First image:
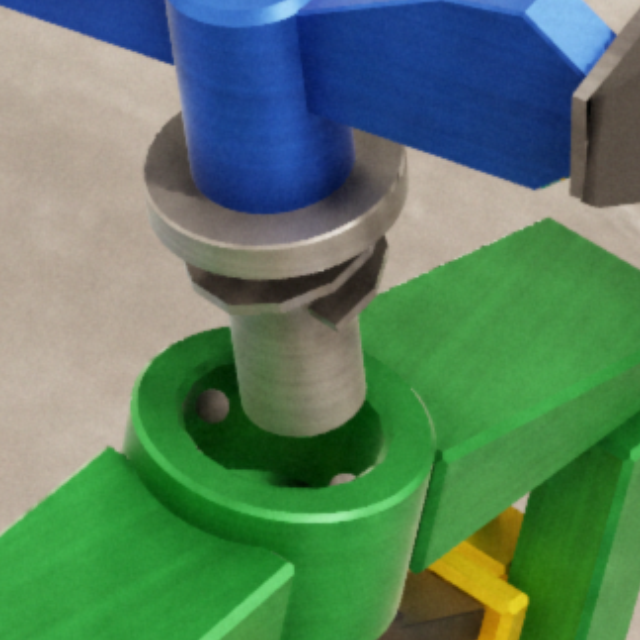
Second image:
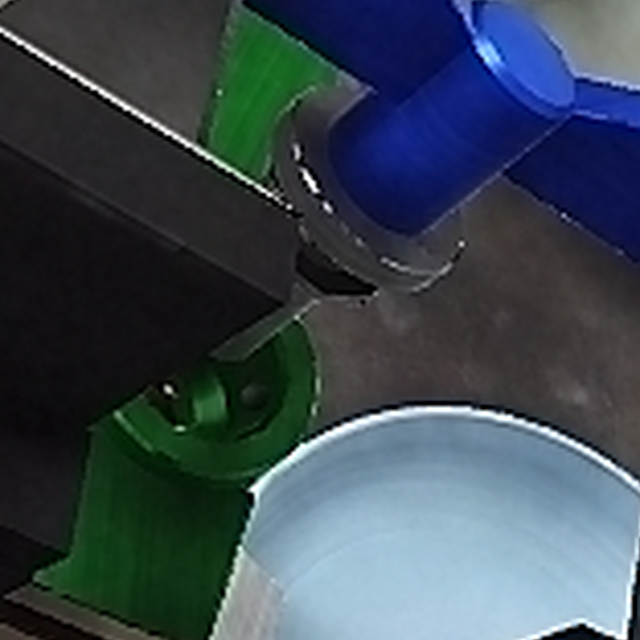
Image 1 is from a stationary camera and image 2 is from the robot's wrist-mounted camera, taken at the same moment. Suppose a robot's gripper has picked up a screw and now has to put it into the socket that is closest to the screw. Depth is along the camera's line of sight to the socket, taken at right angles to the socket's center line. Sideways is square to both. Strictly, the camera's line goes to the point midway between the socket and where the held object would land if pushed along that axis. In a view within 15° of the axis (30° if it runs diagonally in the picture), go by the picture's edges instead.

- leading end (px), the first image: (304,404)
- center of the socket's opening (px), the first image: (284,417)
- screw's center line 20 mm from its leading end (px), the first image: (284,246)
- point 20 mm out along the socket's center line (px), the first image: (318,251)
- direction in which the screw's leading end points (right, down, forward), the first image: [0.11, 0.73, 0.68]
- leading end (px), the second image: (206,322)
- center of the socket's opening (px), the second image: (208,356)
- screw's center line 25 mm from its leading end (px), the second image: (347,204)
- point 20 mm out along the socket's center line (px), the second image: (290,286)
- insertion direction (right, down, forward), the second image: [-0.54, 0.50, 0.68]
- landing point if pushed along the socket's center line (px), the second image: (190,335)
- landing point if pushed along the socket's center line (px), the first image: (298,437)
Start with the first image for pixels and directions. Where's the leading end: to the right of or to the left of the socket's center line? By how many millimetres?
1.6 mm right
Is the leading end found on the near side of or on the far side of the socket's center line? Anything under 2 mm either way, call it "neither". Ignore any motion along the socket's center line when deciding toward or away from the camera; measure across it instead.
near side
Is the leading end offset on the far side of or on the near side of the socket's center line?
near side
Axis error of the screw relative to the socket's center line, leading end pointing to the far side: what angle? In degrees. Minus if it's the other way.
7.2
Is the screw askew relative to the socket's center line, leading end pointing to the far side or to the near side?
far side
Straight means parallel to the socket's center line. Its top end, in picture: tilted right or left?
left
